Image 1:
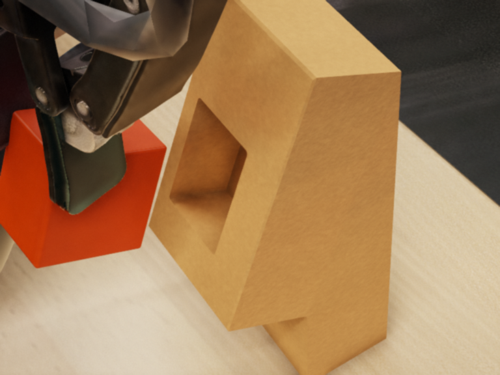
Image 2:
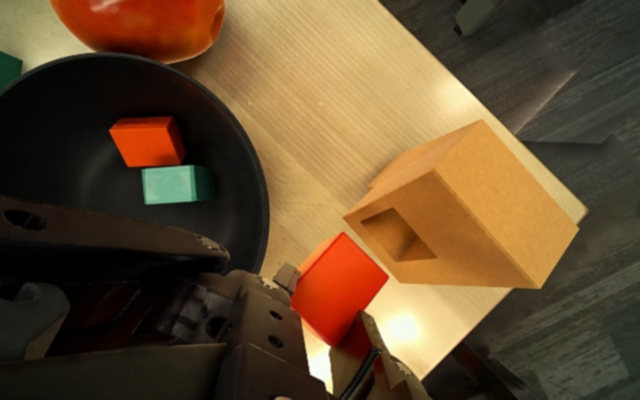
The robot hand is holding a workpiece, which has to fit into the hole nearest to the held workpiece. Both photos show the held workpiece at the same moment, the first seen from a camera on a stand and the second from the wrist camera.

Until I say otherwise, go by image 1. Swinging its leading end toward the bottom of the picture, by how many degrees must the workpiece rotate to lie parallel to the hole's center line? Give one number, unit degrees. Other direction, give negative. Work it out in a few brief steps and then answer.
Leading end at (130, 173)
30 mm back along its center line: (42, 187)
If it were straight, that would be at (39, 183)
The difference has a component of 4.0 px toward the bottom of the picture
At about 3.52 px/mm, that's 4.0 / 3.52 = 1.1 mm
Its tail end leans asin(1.1 / 30) = 2° that way, so its leading end points toward the top of the picture
Answer: 2
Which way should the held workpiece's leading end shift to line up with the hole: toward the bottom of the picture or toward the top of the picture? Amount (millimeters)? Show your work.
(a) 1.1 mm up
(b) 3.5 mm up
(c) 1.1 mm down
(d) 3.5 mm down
Leading end at (130, 173), hole at (206, 176)
Gap along the axis ≈ 22.0 mm
Pushed straight in, it lands at (193, 166)
Its miss has a component of 11.6 px toward the top of the picture
Scale that way ≈ 3.29 px/mm
Offset = 11.6 / 3.29 = 3.5 mm
Answer: d
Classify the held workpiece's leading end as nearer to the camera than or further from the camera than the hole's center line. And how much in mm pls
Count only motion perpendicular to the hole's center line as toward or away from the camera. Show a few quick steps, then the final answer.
Image 1: leading end at (130, 173), hole at (206, 176)
Image 2: leading end at (352, 257), hole at (394, 237)
Let g be the gap along the axis, d the offset away from image 1's camera, and s the offset downward in image 1
s ≈ -3.5 mm
In image 1 it looks 22.2 mm out along the axis: 0.84 g + 0.54 d = 22.2
In image 2 it looks -7.6 mm across the axis (right is positive): -0.91 d + 0.41 s = -7.6
Solving: g = 22.1 mm, d = 6.8 mm
Answer: 6.8 mm further
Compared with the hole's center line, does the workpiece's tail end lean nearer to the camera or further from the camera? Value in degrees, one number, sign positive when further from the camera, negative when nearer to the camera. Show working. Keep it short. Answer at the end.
If it were straight, the workpiece would be seen about 61° from end-on
It's seen about 58° from end-on
Its tail end leans 61 - 58 = 3° nearer to the camera, so its leading end points further from the camera
Answer: -3
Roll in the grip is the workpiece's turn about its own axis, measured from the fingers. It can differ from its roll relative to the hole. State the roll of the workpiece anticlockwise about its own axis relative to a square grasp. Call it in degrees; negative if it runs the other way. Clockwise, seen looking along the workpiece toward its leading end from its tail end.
-3
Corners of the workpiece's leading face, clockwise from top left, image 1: (119, 96), (169, 146), (141, 249), (95, 197)
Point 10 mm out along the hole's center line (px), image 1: (178, 179)
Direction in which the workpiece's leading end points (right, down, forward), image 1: [0.78, -0.14, 0.60]
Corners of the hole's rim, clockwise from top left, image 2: (359, 221), (393, 206), (438, 258), (395, 262)
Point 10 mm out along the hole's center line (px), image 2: (381, 251)
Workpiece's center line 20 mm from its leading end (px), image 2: (324, 290)
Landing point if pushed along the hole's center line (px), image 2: (382, 226)
